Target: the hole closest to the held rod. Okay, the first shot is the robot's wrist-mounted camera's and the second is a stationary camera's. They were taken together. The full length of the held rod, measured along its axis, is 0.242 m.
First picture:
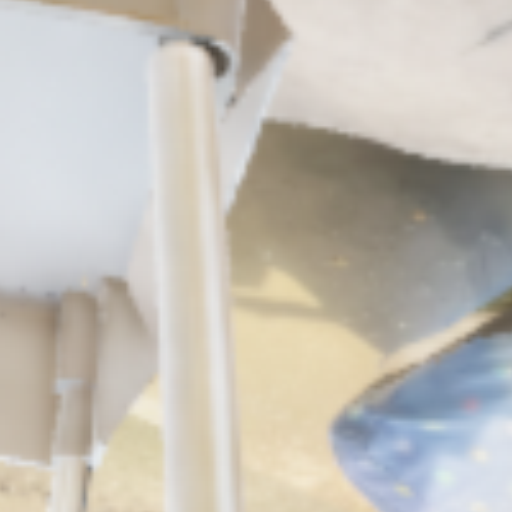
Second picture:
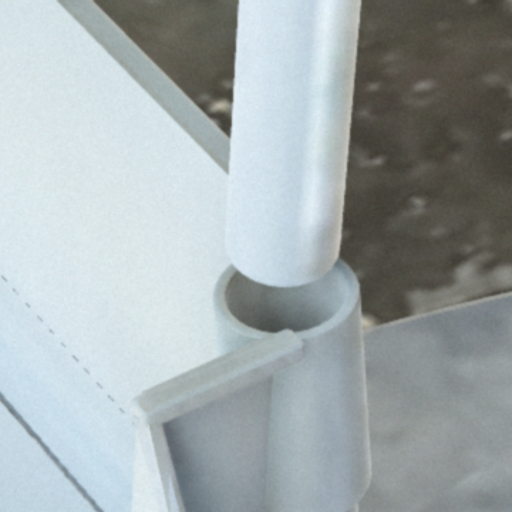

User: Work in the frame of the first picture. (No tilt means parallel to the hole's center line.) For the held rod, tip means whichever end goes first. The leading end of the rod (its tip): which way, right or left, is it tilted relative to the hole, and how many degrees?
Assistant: Left, 8.5°

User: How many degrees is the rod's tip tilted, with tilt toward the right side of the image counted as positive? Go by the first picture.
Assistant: -8.5°

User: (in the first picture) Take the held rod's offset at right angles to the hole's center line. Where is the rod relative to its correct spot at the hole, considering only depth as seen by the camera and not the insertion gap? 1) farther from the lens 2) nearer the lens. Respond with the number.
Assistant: 2

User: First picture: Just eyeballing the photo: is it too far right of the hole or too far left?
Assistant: It's too far left.

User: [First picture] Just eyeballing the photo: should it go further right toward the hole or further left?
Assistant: It should go further right.

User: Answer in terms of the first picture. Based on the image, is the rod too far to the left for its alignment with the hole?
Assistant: Yes
